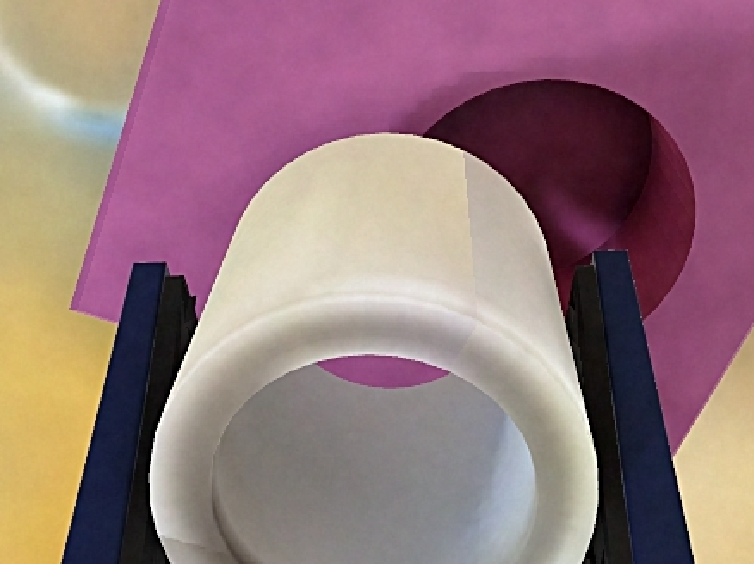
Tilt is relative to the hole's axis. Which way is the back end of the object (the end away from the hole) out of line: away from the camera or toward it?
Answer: Toward it
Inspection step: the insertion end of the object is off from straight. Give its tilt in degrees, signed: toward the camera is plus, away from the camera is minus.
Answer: -4°
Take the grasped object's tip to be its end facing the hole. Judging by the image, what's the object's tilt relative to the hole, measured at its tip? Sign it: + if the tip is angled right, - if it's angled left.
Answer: 3°
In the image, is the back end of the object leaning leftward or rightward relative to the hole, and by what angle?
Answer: Leftward, 3°
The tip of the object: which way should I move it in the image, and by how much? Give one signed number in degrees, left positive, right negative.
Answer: 3°
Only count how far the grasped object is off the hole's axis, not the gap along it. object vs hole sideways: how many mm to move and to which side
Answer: 21.9 mm, right
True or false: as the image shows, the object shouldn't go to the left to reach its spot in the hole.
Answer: True
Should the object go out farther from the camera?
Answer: Yes
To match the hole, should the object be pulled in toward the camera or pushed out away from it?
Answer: Pushed out
